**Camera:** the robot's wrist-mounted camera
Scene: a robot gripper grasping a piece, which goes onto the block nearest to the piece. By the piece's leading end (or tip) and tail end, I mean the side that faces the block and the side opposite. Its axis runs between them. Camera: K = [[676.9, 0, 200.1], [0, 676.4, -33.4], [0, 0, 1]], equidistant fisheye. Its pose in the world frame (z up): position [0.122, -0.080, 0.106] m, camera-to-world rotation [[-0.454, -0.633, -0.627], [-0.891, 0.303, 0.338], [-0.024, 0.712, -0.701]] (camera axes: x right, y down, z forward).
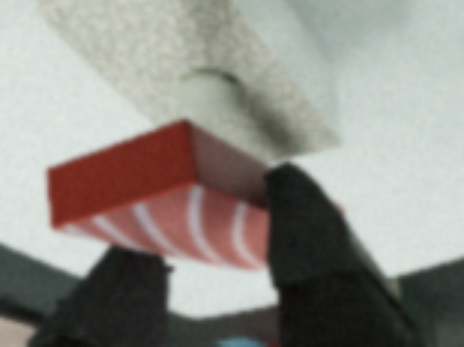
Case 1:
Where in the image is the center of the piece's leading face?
(225, 193)
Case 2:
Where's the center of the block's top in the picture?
(206, 97)
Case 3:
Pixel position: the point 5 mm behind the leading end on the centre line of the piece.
(230, 219)
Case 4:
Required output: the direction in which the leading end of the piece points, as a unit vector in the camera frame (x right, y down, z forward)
[-0.18, -0.79, 0.58]
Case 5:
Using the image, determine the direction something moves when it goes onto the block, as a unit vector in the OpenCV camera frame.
[0.02, -0.71, 0.70]
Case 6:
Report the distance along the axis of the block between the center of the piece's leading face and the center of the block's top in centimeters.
2.15 cm
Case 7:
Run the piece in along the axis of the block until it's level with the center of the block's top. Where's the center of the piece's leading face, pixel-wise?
(225, 98)
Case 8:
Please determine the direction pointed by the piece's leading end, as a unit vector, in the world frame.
[0.22, 0.12, -0.97]
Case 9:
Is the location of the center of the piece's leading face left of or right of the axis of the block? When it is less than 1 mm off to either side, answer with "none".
right
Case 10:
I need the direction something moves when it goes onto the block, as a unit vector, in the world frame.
[0.00, 0.00, -1.00]
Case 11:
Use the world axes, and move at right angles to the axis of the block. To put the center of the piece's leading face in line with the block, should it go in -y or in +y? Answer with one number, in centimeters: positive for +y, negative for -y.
0.32
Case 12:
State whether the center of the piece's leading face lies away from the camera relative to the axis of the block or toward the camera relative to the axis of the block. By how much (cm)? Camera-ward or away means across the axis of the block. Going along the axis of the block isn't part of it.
away, 0.04 cm
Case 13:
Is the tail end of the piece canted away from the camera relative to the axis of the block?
yes
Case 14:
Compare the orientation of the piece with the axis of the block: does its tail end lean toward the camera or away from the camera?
away
